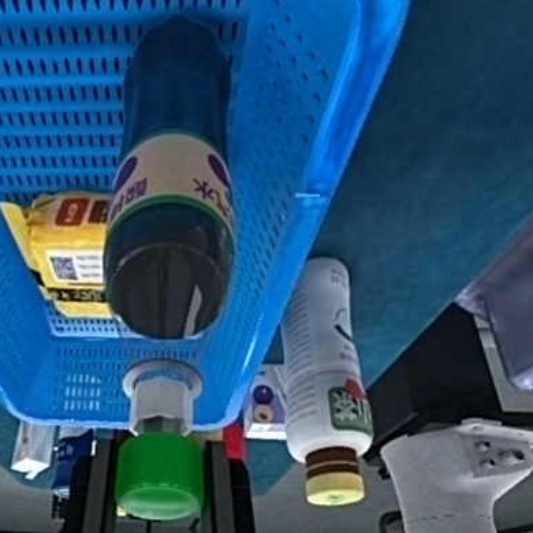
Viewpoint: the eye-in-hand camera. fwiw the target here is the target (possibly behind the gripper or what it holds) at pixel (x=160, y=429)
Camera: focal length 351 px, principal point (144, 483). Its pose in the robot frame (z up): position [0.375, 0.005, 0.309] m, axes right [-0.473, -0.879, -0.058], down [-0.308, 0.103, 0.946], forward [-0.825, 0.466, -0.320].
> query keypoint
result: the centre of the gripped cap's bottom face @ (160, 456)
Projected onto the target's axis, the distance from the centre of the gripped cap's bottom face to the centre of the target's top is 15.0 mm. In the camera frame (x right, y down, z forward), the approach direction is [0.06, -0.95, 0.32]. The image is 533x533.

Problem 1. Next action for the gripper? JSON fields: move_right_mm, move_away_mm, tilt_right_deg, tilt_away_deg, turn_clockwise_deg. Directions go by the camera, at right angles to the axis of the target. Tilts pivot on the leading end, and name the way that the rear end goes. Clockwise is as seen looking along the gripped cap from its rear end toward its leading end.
{"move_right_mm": -0.6, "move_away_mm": 7.6, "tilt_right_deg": -1, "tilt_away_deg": 9, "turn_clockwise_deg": 0}
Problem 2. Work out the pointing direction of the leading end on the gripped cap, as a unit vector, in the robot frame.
[-0.13, 0.08, -0.99]
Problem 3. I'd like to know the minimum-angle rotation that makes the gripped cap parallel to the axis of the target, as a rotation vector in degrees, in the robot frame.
[-5, -8, 0]
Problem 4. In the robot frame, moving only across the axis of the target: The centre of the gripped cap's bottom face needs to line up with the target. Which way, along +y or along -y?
+y
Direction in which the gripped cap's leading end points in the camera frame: [0.05, -0.88, 0.47]
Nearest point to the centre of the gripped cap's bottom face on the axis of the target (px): (158, 464)
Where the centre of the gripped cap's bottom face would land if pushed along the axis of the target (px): (162, 420)
